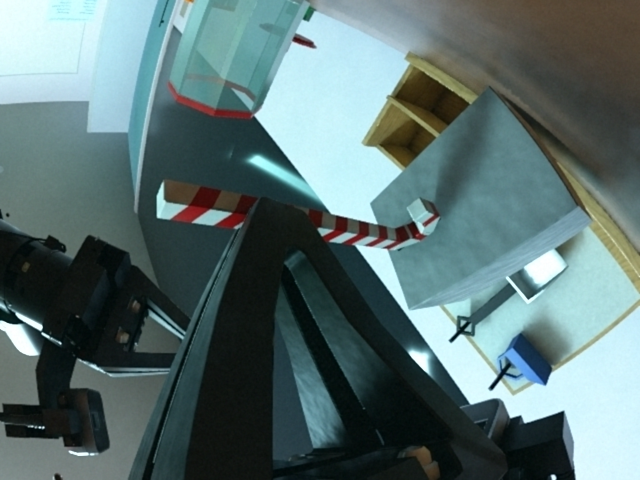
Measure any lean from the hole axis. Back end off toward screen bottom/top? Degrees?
Toward screen top, 4°

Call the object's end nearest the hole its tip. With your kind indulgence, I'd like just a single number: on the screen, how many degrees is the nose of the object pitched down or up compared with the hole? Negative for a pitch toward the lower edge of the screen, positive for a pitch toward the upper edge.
-4°

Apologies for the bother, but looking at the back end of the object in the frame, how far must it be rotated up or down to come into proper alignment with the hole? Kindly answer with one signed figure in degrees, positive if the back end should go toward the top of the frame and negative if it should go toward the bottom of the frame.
-4°

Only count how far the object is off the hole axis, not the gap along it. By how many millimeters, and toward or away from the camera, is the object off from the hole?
9.3 mm toward the camera.

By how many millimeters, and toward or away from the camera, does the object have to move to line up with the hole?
9.3 mm away from the camera.

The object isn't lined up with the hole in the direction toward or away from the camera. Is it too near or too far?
Too near

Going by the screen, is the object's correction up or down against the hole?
The correction is up on the screen.

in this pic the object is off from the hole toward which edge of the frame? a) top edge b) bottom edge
b

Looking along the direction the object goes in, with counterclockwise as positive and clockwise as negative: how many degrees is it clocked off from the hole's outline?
3°

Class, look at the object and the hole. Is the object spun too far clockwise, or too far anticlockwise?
anticlockwise

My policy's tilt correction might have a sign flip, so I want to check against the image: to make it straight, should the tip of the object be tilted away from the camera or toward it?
The tip should be tilted toward the camera.
